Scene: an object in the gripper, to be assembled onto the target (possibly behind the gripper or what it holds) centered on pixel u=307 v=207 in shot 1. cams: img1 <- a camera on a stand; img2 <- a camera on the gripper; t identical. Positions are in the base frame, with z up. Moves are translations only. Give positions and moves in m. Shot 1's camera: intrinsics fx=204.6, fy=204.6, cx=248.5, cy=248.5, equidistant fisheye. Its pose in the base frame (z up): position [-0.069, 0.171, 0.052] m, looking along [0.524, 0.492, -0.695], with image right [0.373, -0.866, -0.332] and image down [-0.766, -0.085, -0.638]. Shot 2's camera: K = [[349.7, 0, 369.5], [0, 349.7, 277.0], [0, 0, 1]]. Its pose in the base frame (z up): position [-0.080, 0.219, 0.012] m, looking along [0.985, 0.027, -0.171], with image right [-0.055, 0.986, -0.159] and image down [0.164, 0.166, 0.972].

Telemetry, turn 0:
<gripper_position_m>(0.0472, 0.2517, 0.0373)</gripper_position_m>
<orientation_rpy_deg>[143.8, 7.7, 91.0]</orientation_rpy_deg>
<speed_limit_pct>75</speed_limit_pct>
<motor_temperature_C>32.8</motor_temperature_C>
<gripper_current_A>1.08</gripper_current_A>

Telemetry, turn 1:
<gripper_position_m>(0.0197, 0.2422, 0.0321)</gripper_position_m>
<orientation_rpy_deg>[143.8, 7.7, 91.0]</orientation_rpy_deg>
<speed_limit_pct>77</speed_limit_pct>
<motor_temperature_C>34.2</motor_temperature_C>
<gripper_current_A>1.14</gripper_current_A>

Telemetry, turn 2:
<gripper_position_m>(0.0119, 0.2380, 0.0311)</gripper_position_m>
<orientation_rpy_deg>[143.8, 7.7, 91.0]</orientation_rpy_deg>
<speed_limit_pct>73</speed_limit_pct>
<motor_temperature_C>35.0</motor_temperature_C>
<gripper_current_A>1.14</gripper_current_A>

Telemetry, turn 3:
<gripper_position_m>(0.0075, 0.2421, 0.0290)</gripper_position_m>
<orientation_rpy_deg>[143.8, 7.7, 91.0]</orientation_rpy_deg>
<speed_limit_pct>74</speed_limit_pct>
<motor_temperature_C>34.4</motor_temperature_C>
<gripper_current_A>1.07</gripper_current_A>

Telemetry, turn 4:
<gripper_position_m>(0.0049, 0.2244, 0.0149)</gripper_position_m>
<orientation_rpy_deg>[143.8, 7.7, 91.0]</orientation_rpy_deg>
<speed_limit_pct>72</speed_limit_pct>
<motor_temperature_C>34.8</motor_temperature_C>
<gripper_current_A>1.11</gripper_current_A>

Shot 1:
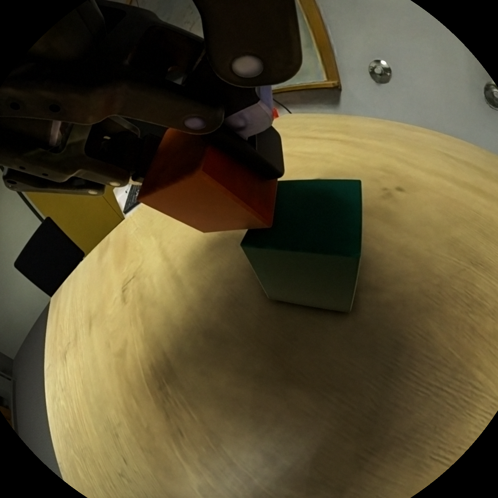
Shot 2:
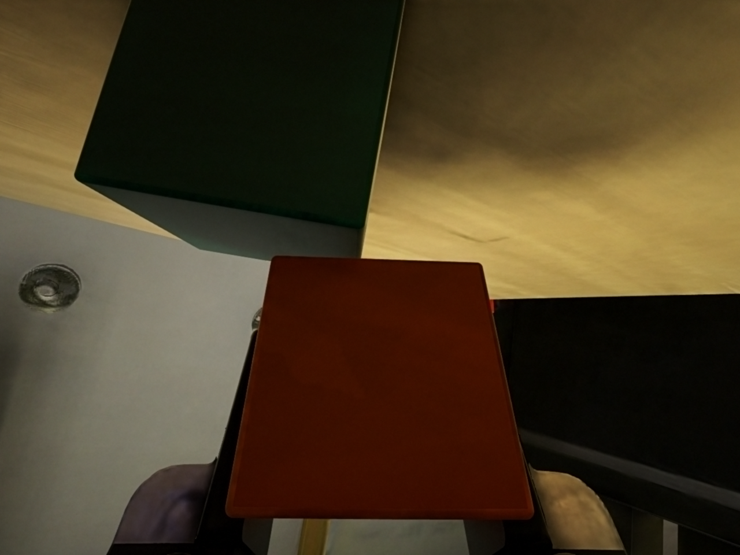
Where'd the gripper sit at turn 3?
(0.0075, 0.2421, 0.0290)
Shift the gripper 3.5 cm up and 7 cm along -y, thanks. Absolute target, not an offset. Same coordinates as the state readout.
(0.0049, 0.1544, 0.0499)
